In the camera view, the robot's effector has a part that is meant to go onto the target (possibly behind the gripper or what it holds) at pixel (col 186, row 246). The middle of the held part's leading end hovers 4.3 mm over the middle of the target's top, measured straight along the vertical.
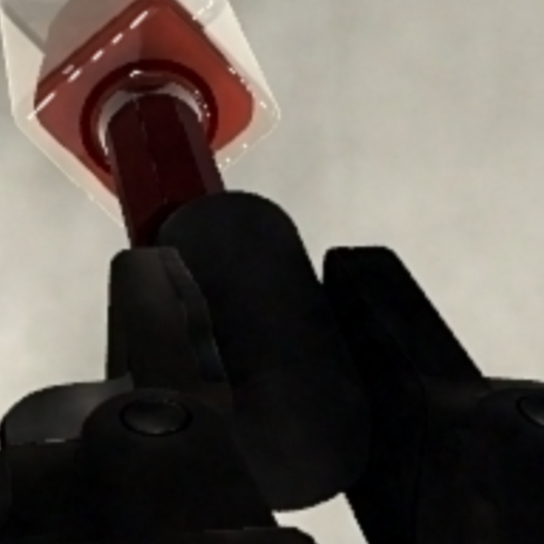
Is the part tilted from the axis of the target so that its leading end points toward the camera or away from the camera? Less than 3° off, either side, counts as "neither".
neither
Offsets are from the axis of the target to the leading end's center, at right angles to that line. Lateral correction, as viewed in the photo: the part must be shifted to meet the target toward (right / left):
Left
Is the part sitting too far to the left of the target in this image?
No
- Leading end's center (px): (225,255)
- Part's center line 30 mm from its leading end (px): (278,414)
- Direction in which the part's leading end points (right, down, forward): [-0.02, -0.45, 0.89]
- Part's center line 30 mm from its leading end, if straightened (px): (281,418)
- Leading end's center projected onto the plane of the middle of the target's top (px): (218,236)
